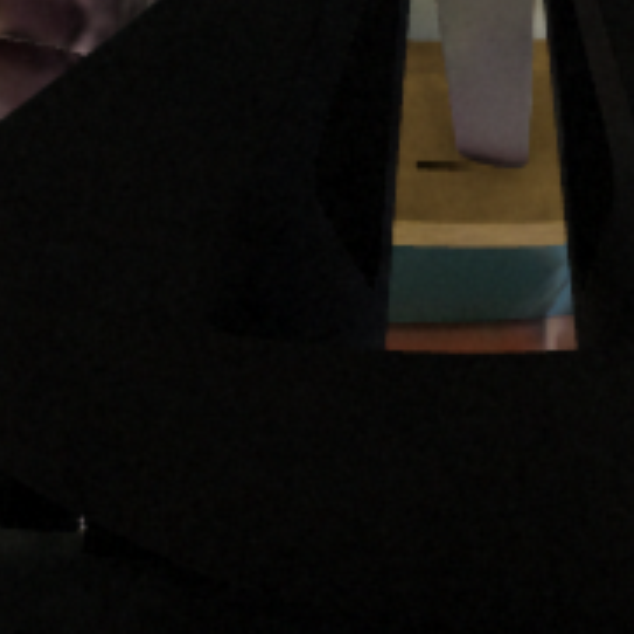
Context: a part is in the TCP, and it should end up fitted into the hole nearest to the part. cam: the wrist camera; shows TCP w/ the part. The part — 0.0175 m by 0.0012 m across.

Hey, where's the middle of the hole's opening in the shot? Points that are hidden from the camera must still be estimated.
x=453, y=165
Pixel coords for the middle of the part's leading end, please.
x=493, y=164
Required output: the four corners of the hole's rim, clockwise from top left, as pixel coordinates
x=416, y=160, x=491, y=161, x=491, y=170, x=416, y=169
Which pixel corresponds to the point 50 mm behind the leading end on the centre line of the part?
x=488, y=83
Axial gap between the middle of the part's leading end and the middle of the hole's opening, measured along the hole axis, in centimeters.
Can't tell exactly from this far: about 0 to 2.2 cm. A closer look would settle it.
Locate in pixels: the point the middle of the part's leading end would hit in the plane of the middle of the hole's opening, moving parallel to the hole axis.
x=493, y=165
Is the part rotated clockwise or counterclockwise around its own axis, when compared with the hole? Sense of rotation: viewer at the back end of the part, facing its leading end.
Clockwise
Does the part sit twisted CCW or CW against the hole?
It sits twisted 12° CW.
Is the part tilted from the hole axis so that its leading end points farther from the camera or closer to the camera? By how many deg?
Closer, 4°
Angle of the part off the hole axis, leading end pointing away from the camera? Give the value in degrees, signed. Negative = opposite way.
-4
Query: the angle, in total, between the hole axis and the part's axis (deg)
4°
